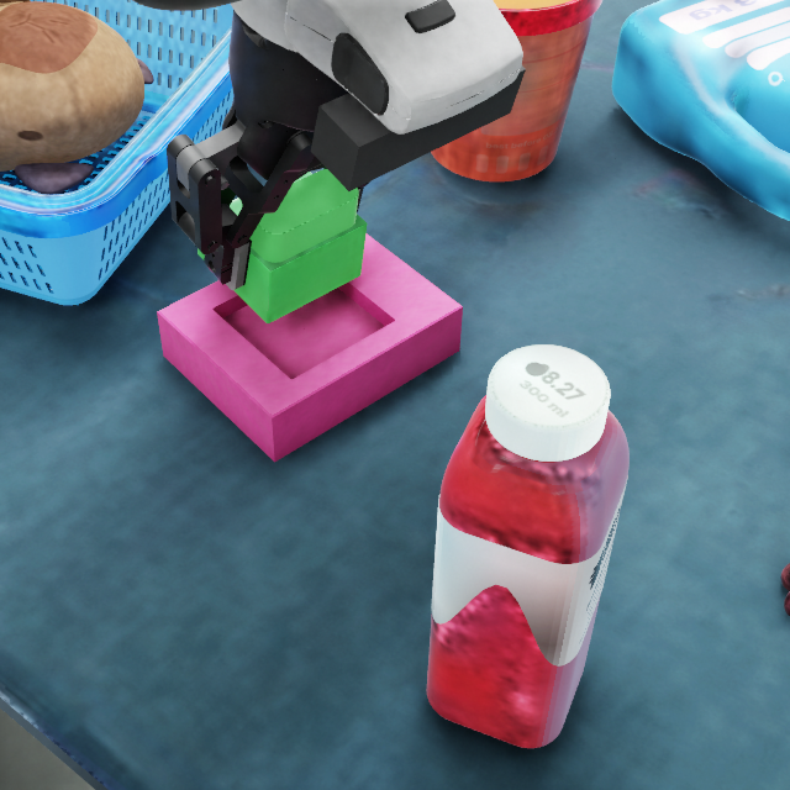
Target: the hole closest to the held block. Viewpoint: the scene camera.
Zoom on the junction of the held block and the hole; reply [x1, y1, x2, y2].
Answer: [70, 80, 500, 510]
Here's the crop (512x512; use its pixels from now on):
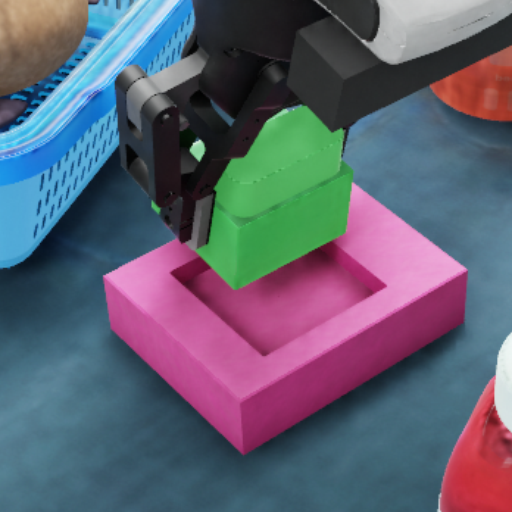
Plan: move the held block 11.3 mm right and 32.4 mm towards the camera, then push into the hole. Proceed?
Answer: No. Tilt the held block's tail end 5 degrees left and 5 degrees away from the camera, pivoting on its bottom. Then make that move, and push it straight in.
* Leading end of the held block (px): [249, 219]
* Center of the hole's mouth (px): [278, 279]
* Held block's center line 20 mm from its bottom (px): [251, 186]
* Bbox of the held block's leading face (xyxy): [150, 153, 347, 290]
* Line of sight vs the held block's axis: 45 degrees
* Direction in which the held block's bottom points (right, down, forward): [-0.11, 0.64, 0.76]
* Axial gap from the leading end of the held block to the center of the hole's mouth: 7.2 mm
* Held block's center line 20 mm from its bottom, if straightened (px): [247, 183]
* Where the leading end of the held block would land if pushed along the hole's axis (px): [249, 231]
